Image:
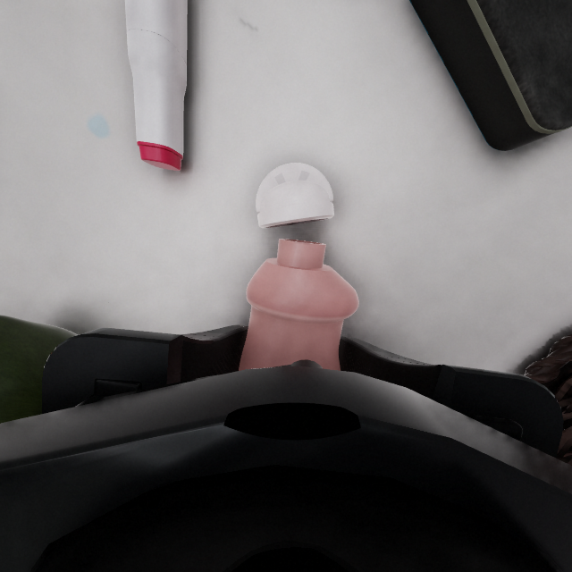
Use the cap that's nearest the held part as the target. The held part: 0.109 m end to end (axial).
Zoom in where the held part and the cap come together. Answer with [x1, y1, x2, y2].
[180, 200, 390, 410]
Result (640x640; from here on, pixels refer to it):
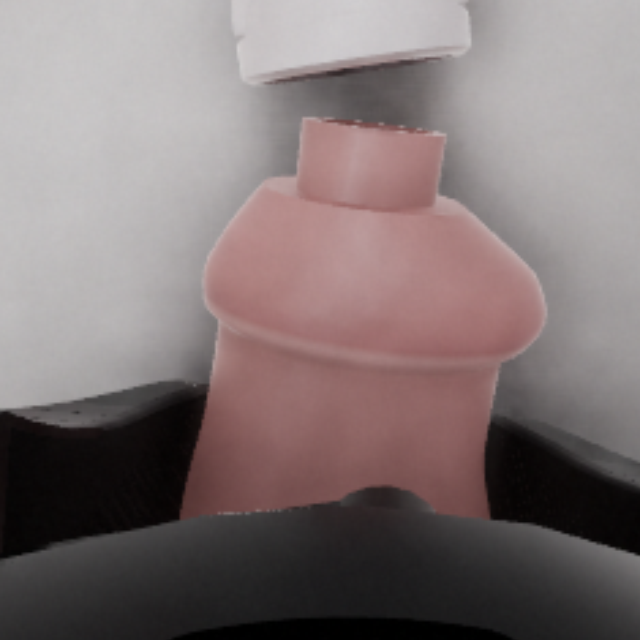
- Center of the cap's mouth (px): [355, 70]
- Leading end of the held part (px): [374, 125]
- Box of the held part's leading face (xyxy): [302, 116, 446, 135]
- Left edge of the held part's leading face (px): [302, 117]
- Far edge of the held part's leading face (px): [373, 122]
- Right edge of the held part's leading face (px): [446, 134]
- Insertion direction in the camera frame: [-0.14, -0.95, -0.27]
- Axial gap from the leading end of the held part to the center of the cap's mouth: 7 mm
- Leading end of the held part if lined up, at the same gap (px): [361, 128]
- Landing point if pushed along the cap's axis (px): [367, 69]
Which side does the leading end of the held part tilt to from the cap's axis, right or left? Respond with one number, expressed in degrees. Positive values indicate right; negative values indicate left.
14
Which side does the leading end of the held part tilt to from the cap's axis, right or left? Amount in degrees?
Right, 14°
